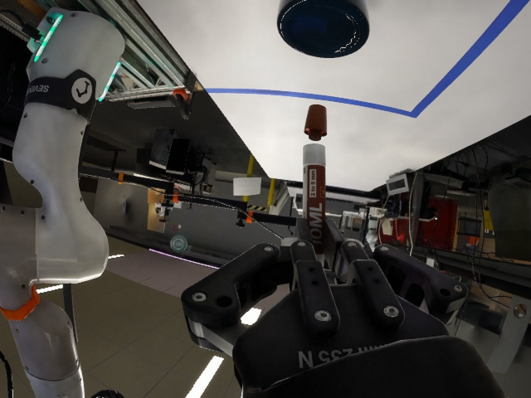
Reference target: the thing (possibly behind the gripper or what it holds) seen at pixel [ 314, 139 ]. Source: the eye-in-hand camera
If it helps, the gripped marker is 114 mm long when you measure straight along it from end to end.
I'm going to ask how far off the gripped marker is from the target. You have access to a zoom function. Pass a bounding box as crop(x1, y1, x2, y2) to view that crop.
crop(250, 120, 350, 220)
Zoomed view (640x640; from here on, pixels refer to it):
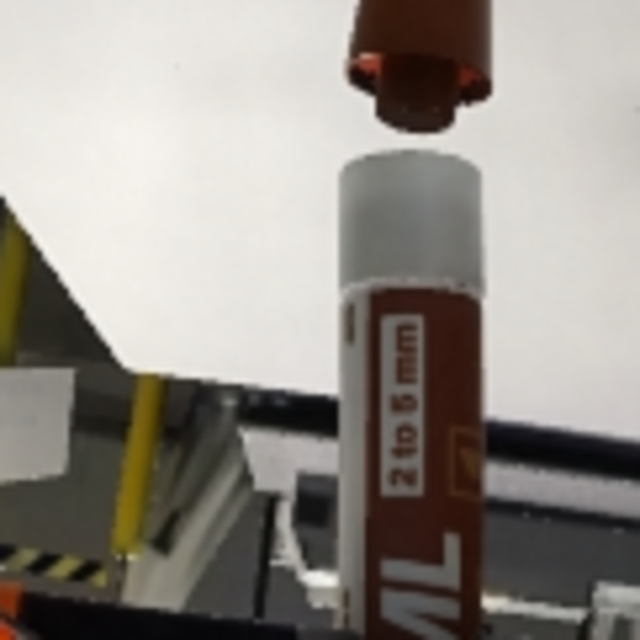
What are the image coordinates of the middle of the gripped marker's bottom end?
[410, 174]
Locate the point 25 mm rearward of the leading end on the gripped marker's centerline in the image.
[411, 373]
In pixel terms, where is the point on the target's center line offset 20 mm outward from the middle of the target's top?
[397, 277]
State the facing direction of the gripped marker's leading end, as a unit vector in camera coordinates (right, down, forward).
[0.04, -0.99, 0.13]
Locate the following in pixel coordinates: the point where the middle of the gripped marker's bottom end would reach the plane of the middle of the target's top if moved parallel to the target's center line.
[415, 121]
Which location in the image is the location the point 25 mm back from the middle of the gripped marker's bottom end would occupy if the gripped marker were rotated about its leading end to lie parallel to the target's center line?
[387, 373]
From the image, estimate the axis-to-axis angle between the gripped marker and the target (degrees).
7
